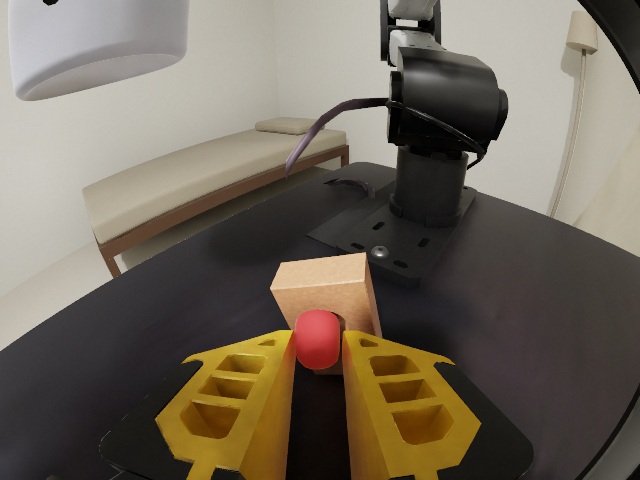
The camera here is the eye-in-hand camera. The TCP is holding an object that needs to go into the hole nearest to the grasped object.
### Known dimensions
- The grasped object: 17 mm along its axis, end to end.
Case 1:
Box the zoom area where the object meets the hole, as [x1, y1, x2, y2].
[250, 250, 360, 360]
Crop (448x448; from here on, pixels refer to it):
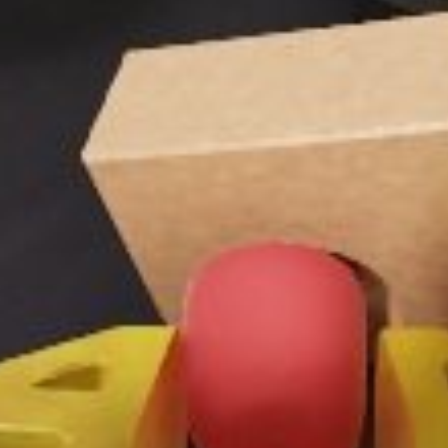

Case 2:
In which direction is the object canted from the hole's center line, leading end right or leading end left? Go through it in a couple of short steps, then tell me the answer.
Leading end at [275, 300]
10 mm back along its center line: [274, 386]
If it were straight, that would be at [255, 389]
The difference has a component of 17.7 px right
At about 11.91 px/mm, that's 17.7 / 11.91 = 1.5 mm
Its back end leans asin(1.5 / 10) = 9° that way, so its leading end points left
Answer: Left

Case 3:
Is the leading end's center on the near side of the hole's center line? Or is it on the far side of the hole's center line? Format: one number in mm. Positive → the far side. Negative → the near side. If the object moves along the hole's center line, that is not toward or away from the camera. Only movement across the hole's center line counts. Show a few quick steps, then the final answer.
Leading end at [275, 300], hole at [302, 313]
Gap along the axis ≈ 2.1 mm
Pushed straight in, it lands at [279, 283]
Its miss has a component of 24.7 px to the near side
Scale that way ≈ 6.7 px/mm
Offset = 24.7 / 6.7 = 3.7 mm
Answer: -3.7

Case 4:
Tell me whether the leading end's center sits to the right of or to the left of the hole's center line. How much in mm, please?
2.7 mm left

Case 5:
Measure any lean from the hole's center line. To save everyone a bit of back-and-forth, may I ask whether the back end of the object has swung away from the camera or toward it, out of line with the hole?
Toward

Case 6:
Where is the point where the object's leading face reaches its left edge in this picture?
[185, 291]

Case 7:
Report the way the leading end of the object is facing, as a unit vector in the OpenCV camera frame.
[0.00, -0.50, 0.87]

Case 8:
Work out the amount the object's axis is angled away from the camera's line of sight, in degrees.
47
